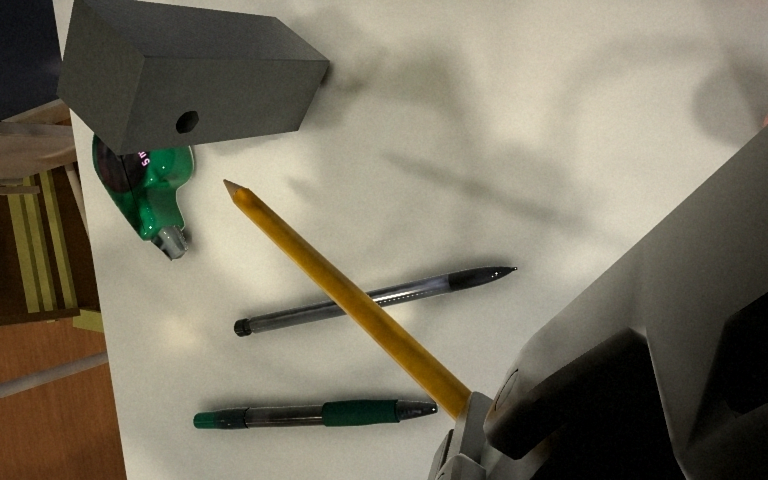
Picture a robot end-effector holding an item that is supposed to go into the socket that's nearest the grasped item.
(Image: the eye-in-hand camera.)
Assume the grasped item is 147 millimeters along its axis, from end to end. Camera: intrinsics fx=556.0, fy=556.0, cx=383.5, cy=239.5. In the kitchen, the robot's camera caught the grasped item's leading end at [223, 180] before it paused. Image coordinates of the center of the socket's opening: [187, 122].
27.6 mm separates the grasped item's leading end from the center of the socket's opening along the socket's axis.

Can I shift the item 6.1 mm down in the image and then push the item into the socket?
No. That move goes the wrong way. Swing the item's back end 23.4° farther from the camera, pivoting on its leading end. Shift the item 6.1 mm up in the image. Then guide it straight in.
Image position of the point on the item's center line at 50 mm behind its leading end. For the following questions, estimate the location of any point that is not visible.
[297, 249]
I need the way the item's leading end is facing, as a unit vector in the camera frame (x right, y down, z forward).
[-0.62, -0.48, 0.62]
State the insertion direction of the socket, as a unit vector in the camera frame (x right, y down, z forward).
[-0.72, -0.64, 0.26]
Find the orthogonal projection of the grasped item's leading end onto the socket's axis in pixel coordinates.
[236, 167]
